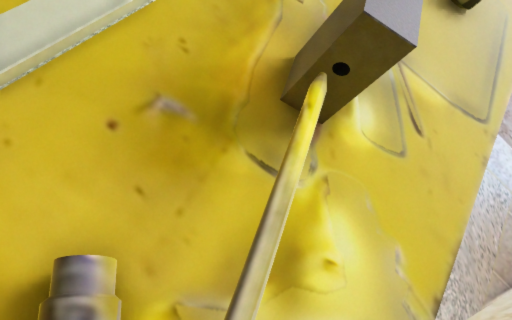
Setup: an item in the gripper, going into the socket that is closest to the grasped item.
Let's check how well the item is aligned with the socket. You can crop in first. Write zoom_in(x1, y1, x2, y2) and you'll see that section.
zoom_in(260, 20, 390, 150)
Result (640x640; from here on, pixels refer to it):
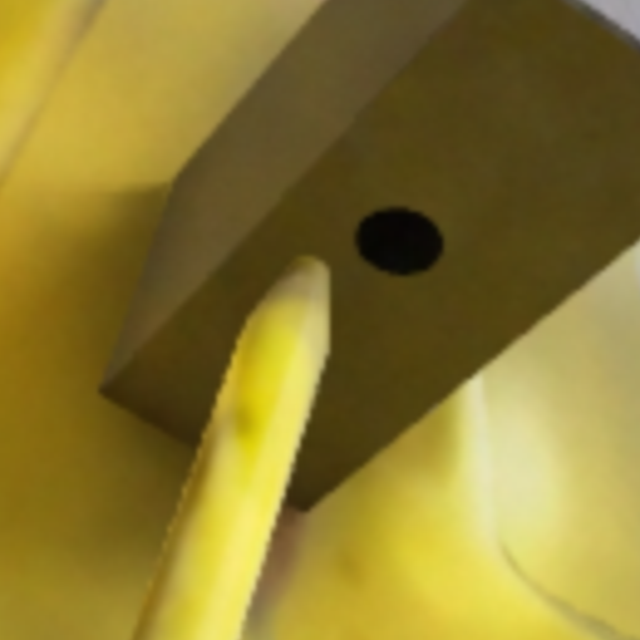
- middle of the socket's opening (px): (399, 241)
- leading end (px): (308, 273)
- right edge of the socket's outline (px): (442, 252)
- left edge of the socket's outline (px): (355, 231)
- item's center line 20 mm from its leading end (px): (266, 396)
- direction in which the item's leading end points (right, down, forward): [0.30, -0.69, 0.66]
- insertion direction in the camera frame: [0.29, -0.80, 0.53]
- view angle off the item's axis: 34.3 degrees
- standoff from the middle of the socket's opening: 15.6 mm
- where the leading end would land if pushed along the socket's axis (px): (340, 165)
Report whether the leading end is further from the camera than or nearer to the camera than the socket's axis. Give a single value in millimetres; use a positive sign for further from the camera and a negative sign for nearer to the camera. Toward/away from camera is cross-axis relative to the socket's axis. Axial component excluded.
-7.9
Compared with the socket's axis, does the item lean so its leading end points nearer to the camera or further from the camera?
further
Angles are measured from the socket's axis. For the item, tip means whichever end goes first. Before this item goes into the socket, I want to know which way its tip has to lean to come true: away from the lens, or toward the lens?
Toward the lens
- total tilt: 10.3 degrees
